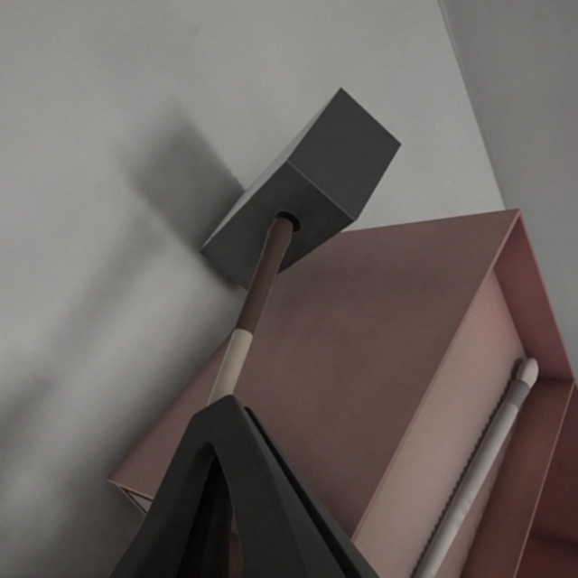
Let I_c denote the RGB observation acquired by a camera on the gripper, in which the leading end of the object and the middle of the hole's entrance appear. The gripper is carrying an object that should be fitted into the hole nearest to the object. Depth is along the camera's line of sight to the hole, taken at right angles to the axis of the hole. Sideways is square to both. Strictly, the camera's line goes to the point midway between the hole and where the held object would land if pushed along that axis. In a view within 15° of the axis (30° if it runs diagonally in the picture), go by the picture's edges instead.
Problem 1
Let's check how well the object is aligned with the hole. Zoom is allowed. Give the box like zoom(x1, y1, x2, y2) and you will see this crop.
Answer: zoom(220, 160, 350, 290)
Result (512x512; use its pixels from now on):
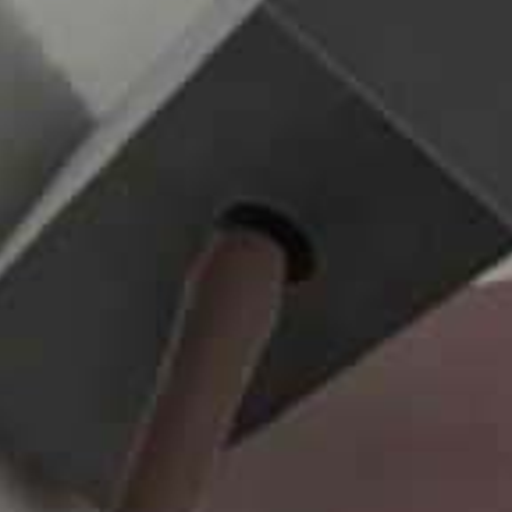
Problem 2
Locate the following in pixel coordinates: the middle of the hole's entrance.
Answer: (267,243)
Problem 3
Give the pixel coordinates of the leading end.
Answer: (248,253)
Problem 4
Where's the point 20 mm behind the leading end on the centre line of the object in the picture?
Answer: (184,430)
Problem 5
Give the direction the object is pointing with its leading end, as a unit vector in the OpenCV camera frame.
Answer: [0.27, -0.80, 0.53]
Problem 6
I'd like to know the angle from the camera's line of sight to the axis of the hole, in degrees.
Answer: 53.5°
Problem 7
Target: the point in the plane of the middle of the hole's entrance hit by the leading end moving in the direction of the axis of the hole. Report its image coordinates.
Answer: (271,221)
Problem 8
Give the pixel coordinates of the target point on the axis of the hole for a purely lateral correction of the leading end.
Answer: (245,275)
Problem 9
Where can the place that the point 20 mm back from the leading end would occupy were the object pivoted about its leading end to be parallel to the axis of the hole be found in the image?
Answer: (140,412)
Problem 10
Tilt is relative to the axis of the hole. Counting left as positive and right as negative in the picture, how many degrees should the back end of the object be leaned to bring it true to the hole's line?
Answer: 11.2°
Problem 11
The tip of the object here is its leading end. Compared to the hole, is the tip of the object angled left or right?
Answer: Left.
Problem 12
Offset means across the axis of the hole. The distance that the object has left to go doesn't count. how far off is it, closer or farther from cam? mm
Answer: closer, 3.1 mm
